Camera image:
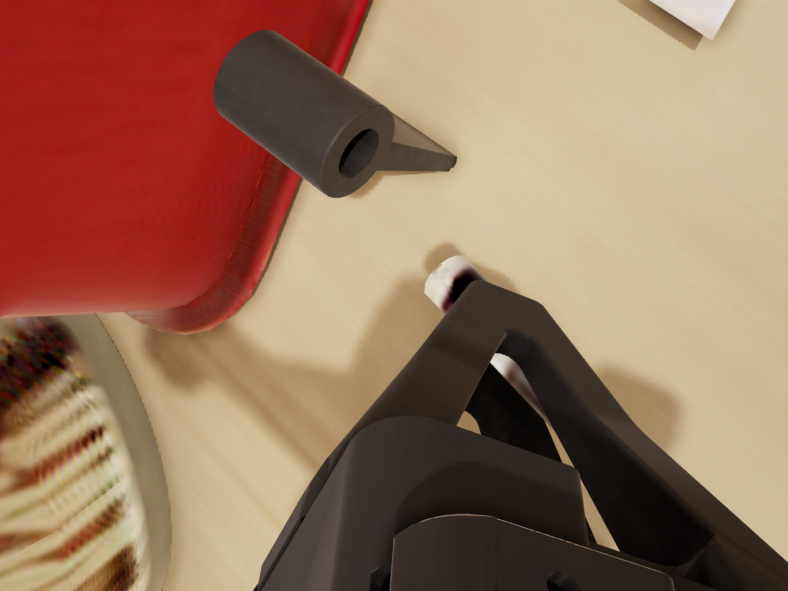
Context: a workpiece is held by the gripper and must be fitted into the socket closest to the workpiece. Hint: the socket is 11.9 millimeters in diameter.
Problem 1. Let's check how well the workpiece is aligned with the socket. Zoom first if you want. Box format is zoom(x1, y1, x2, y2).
zoom(220, 40, 510, 330)
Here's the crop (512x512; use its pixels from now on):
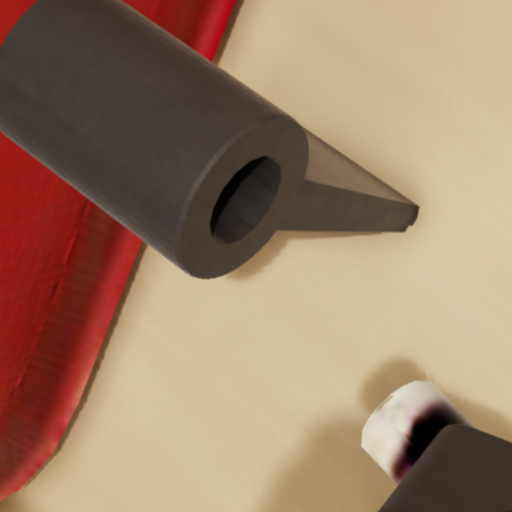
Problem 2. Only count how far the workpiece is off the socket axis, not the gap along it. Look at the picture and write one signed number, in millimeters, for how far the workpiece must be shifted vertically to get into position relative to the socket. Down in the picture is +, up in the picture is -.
-9.2 mm
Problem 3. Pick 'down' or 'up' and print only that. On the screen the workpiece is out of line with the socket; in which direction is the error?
down
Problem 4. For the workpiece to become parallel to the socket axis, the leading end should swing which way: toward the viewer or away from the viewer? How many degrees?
toward, 3 degrees
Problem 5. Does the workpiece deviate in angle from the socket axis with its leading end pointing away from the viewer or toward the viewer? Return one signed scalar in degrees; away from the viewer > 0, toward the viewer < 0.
3
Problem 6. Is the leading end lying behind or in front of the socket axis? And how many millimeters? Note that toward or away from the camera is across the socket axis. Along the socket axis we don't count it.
in front, 3.9 mm
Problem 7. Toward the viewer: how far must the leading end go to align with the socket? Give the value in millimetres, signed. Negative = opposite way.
-3.9
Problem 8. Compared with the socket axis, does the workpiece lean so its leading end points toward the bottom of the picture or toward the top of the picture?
up
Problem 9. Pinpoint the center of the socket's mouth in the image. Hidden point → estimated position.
[246, 200]
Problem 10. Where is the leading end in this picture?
[389, 407]
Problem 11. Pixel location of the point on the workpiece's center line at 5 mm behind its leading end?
[418, 438]
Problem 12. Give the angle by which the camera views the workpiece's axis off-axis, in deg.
68 degrees
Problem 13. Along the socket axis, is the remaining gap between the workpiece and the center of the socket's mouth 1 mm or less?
no
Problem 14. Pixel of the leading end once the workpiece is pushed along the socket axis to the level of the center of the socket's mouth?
[187, 254]
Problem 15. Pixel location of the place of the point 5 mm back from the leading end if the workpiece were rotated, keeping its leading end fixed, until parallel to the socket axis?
[423, 433]
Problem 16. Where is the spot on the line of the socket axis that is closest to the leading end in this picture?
[448, 347]
